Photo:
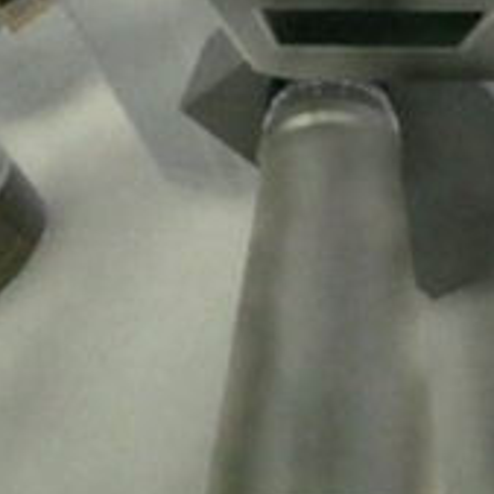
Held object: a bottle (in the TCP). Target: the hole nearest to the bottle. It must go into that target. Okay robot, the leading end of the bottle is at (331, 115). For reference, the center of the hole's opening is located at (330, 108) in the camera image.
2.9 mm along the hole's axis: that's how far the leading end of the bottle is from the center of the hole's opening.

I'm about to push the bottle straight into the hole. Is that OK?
No. Swing the bottle's back end 5.6° nearer to the camera, pivoting on its leading end. Then slide it straight in.
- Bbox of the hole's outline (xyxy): [263, 52, 396, 156]
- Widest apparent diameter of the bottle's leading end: 121 px
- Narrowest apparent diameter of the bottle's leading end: 85 px
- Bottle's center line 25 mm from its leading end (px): (329, 213)
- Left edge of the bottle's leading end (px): (270, 115)
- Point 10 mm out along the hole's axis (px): (330, 138)
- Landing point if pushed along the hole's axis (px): (331, 107)
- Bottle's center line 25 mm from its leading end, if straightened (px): (331, 205)
